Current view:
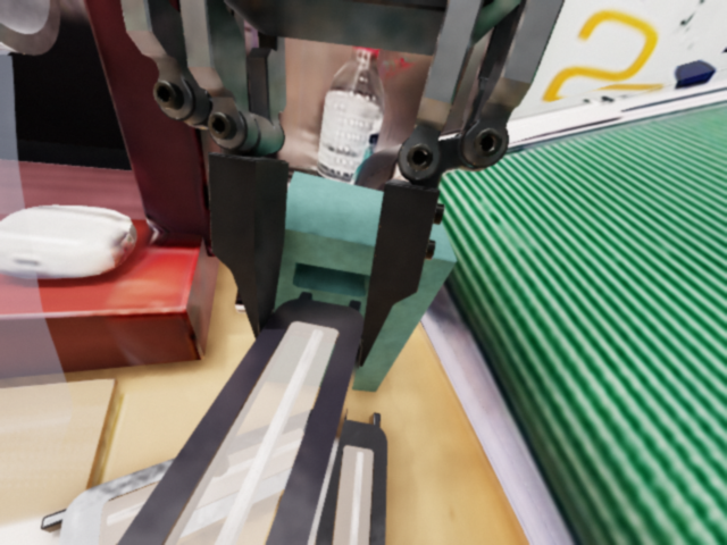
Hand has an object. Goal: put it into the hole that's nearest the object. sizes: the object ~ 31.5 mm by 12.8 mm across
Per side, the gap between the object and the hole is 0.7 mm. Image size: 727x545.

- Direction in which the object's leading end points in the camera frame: [0.18, -0.53, 0.83]
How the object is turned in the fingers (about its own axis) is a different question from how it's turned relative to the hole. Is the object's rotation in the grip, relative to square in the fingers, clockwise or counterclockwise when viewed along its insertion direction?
Counterclockwise
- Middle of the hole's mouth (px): [332, 281]
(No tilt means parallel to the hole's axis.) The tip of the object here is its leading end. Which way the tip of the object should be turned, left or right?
It should be turned to the left.
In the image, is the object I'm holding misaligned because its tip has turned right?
Yes
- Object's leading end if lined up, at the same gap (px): [330, 304]
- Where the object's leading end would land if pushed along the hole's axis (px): [333, 280]
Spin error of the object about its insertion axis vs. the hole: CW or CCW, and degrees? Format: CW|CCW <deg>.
CCW 11
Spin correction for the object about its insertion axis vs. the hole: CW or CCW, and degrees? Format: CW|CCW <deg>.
CW 11
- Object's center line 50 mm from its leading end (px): [279, 423]
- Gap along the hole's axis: 13.4 mm
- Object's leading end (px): [331, 303]
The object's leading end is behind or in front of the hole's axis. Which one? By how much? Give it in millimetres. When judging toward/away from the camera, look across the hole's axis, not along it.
In front, 0.4 mm
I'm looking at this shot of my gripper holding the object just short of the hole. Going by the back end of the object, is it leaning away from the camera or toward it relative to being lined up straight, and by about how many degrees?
Toward the camera, 8°
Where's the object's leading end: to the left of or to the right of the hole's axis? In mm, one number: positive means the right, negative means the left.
0.5
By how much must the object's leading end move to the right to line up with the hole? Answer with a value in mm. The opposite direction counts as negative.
-0.5
